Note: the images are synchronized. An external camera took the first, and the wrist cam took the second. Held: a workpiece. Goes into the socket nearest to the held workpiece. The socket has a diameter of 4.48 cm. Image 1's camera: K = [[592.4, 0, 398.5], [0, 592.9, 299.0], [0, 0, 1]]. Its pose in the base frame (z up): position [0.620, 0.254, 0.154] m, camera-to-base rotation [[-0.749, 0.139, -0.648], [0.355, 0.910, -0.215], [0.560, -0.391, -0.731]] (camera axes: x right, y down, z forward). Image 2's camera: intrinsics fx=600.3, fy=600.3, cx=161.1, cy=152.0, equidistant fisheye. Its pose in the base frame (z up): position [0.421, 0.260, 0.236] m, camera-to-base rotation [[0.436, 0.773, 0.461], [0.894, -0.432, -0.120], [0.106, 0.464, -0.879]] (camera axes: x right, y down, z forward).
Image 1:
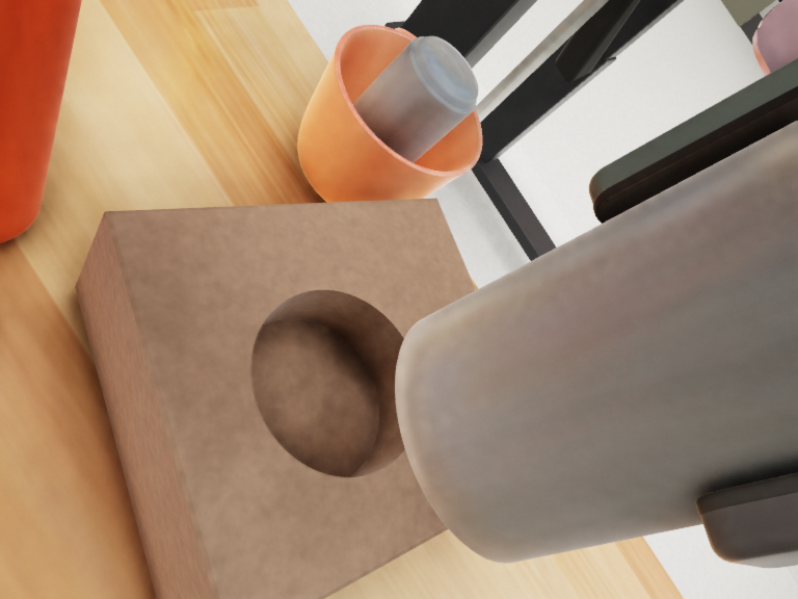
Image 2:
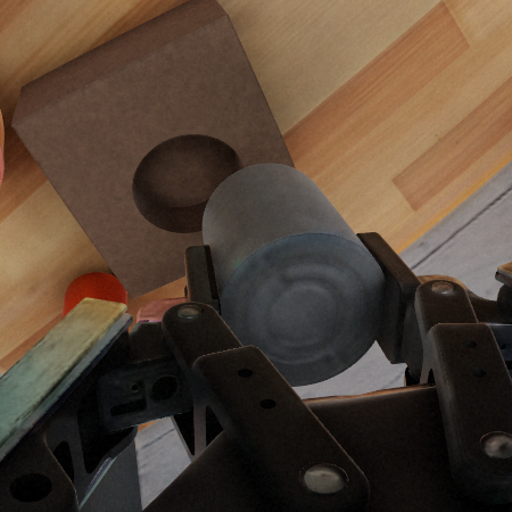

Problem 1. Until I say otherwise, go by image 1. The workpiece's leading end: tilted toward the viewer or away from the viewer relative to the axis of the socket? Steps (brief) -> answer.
Leading end at (477, 429)
30 mm back along its center line: (641, 369)
If it were straight, that would be at (620, 379)
The difference has a component of 29.9 px away from the viewer
At about 3.85 px/mm, that's 29.9 / 3.85 = 7.8 mm
Its rear end leans asin(7.8 / 30) = 15° that way, so its leading end points toward the viewer
Final answer: toward
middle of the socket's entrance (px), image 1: (343, 378)
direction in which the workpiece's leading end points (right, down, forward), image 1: [-0.74, 0.41, 0.54]
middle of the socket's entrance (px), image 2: (189, 186)
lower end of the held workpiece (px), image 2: (266, 224)
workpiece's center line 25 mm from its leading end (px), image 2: (278, 255)
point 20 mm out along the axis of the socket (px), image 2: (197, 214)
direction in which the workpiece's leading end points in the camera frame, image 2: [0.01, -0.25, 0.97]
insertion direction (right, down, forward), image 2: [-0.11, -0.46, 0.88]
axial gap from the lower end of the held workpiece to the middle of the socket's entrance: 38.4 mm
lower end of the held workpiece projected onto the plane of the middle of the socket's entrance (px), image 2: (241, 169)
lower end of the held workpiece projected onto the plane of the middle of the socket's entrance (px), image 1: (363, 469)
